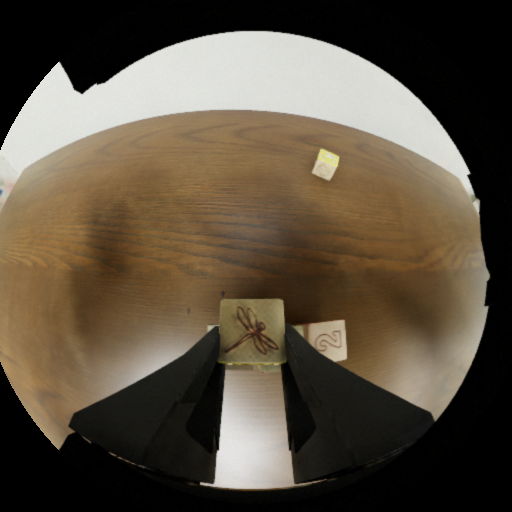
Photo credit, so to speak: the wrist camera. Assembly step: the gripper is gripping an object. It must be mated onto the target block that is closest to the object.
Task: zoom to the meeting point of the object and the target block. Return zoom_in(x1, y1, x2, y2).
zoom_in(180, 260, 320, 400)
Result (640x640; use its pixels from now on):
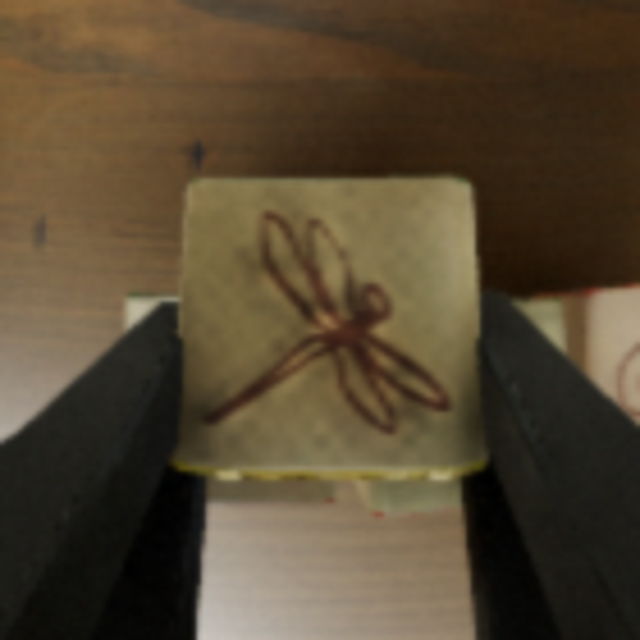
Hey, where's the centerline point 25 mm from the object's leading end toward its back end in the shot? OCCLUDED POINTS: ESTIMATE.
[329, 329]
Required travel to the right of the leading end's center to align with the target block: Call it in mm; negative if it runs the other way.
-14.1
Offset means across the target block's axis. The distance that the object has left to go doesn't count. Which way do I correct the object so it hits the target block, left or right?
left
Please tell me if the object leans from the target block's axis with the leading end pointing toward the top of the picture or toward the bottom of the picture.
down
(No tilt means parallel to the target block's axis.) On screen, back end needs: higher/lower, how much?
Lower, 13°
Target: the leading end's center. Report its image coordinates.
[335, 366]
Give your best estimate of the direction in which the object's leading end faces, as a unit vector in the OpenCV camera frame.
[0.01, 0.56, 0.83]
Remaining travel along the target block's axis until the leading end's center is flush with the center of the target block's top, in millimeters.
Can't tell exactly from nearly end-on: about 0 to 13 mm. A look from the side would help.
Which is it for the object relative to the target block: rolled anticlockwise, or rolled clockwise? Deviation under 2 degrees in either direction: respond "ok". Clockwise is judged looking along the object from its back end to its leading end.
ok
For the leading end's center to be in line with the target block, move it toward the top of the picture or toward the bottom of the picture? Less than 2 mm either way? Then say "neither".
down
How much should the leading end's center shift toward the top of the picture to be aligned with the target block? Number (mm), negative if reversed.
-6.0
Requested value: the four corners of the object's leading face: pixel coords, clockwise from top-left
[226, 256], [445, 254], [455, 477], [218, 477]
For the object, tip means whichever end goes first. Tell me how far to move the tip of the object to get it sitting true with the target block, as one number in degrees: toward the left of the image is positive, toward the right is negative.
5°
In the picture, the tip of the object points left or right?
right
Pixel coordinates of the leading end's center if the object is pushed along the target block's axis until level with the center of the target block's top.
[331, 361]
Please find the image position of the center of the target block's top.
[229, 401]
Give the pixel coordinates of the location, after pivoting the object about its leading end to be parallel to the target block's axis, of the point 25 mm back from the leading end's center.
[352, 382]
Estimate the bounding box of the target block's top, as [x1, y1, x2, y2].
[126, 292, 335, 505]
